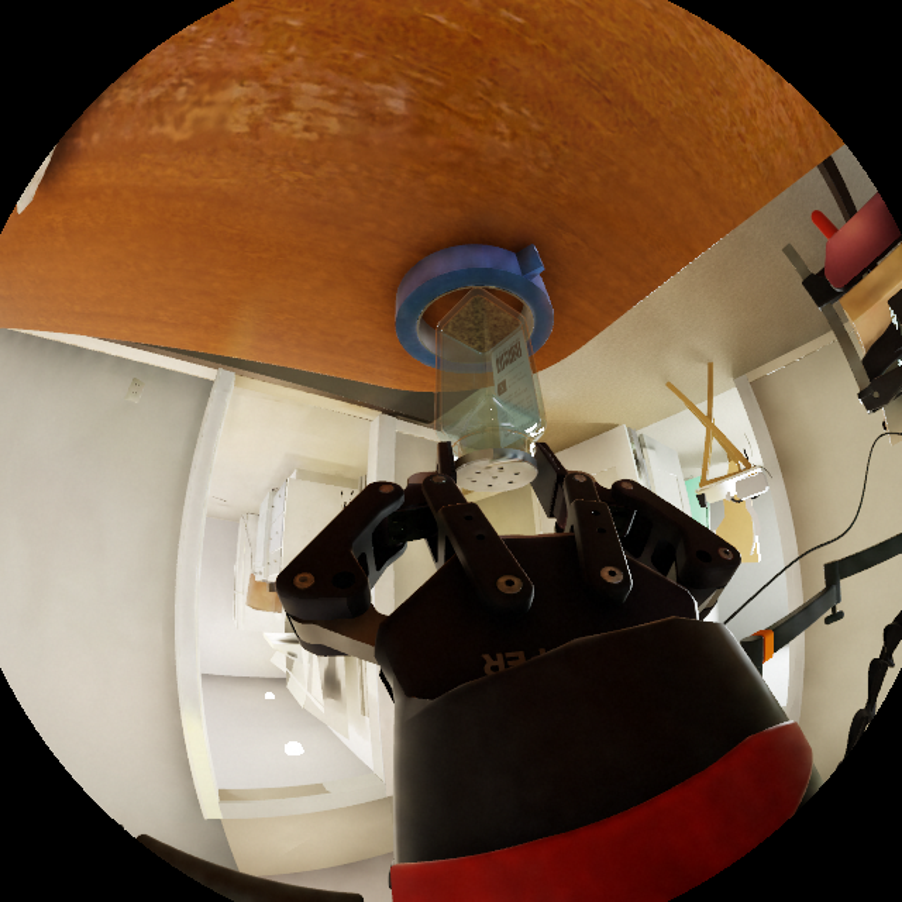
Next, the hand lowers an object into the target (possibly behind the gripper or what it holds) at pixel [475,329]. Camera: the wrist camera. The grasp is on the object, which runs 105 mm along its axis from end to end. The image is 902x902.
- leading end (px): (480,320)
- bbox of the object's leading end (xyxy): [434, 282, 527, 352]
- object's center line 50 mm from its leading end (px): (486,381)
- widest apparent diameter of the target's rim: 113 px
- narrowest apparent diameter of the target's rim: 74 px
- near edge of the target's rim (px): (469,287)
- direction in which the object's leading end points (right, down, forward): [-0.01, -0.89, 0.46]
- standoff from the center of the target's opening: 8 mm
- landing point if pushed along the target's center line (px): (479,311)
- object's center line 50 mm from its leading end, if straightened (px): (488,386)
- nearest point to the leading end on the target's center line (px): (476,338)

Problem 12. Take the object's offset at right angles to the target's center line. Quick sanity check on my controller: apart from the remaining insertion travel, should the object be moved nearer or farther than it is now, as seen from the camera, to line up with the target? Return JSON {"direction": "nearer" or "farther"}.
{"direction": "farther"}

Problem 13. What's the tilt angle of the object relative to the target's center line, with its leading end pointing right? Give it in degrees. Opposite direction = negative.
1

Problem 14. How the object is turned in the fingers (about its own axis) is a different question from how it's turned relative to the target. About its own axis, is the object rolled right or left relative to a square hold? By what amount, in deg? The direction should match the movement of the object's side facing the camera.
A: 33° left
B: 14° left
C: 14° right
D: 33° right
D

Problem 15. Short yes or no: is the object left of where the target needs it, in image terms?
No

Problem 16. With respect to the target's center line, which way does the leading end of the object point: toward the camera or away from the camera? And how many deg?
away, 5°

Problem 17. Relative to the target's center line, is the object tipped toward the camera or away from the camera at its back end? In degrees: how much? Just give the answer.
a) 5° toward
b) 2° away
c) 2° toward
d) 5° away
a
